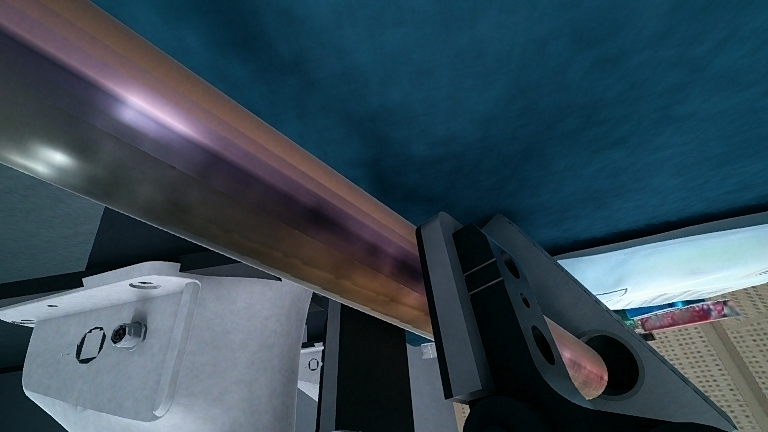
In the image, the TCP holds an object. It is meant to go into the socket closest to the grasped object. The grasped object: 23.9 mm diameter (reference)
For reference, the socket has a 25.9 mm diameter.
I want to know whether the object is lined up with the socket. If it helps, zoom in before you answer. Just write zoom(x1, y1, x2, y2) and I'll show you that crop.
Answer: zoom(500, 222, 710, 432)
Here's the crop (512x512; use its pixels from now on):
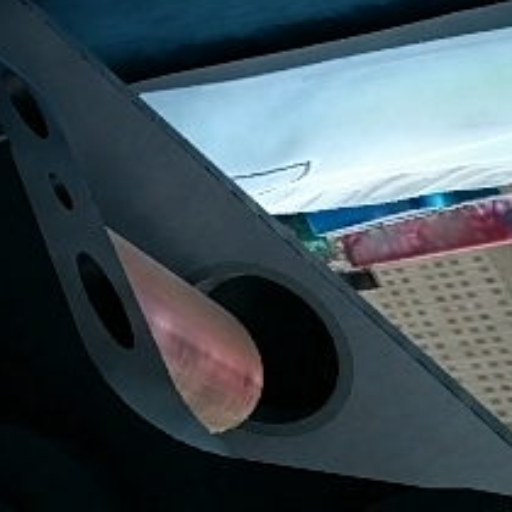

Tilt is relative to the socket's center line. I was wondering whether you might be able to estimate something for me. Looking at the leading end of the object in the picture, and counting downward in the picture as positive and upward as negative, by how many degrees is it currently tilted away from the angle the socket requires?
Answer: +14°

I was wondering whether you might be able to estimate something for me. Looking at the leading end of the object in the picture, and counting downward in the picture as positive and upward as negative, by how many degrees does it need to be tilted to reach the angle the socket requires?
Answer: -14°

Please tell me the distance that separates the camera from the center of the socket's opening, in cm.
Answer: 19.2 cm

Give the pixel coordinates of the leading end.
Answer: x=192, y=363

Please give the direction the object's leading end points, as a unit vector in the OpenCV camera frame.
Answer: [0.70, 0.47, 0.54]

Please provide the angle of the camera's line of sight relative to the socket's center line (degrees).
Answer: 9

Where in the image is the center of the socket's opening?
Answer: x=251, y=346

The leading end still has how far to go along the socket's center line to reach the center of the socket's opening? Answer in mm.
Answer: Can't tell exactly when looking along the axis: about 0 to 21 mm. A look from the side would settle it.

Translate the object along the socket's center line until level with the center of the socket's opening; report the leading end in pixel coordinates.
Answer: x=200, y=360

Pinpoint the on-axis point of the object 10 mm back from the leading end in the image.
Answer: x=172, y=352

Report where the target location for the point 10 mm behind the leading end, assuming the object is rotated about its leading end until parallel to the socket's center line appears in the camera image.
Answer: x=180, y=367

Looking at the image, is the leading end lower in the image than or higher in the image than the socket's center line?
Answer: lower

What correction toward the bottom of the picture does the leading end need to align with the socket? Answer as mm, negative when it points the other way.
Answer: -3

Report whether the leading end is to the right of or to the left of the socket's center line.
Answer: left

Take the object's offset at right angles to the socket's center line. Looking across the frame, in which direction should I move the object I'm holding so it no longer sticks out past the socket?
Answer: To the right.

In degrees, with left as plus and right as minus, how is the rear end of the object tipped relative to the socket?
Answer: +5°

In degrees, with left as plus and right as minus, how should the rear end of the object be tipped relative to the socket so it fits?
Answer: -5°

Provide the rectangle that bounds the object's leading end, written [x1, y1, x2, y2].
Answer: [127, 298, 265, 434]
